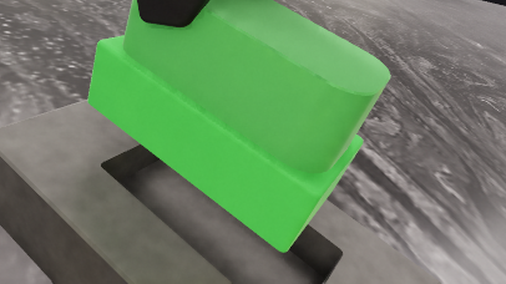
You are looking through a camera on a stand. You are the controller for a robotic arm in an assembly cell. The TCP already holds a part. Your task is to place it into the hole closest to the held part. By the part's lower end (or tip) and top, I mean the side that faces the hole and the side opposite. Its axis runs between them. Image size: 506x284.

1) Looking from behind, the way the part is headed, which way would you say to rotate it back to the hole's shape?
Clockwise.

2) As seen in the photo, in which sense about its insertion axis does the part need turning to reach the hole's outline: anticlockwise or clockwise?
clockwise

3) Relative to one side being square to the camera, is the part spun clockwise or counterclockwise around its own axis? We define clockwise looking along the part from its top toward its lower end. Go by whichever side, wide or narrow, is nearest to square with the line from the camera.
clockwise

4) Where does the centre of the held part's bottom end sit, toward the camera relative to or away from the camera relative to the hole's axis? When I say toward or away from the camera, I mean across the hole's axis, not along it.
away

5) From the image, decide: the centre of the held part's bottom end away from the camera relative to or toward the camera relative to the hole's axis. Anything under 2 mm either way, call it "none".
away

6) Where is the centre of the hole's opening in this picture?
(224, 209)

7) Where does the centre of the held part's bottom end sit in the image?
(212, 146)

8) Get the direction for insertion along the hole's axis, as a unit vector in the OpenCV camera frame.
[-0.34, 0.80, 0.50]

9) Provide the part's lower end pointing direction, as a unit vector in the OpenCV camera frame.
[-0.34, 0.80, 0.49]

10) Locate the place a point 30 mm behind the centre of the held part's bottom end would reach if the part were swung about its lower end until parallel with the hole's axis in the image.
(251, 49)

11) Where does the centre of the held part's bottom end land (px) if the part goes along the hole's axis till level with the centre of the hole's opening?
(195, 189)
